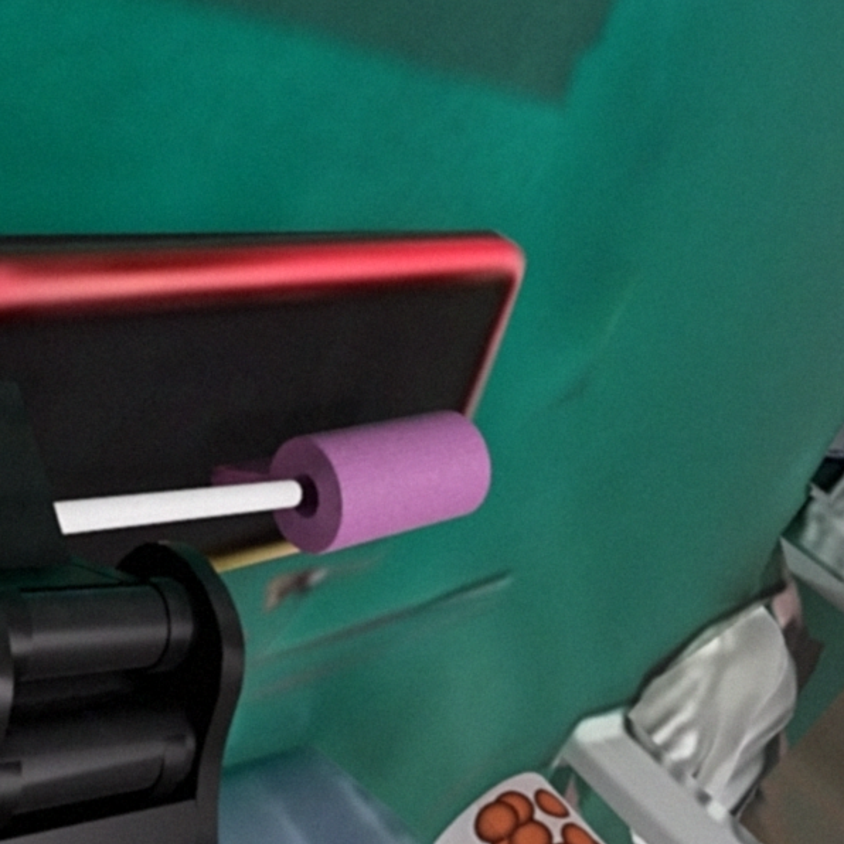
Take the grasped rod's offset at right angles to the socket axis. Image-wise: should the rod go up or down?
Down
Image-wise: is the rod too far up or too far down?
Too far up
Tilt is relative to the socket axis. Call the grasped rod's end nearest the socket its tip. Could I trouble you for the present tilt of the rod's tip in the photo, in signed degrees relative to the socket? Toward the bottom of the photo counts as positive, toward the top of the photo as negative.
+4°
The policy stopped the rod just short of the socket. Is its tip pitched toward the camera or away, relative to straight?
Its tip is pitched away from the camera.
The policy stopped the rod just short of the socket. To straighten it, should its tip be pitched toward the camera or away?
Its tip should be pitched toward the camera.
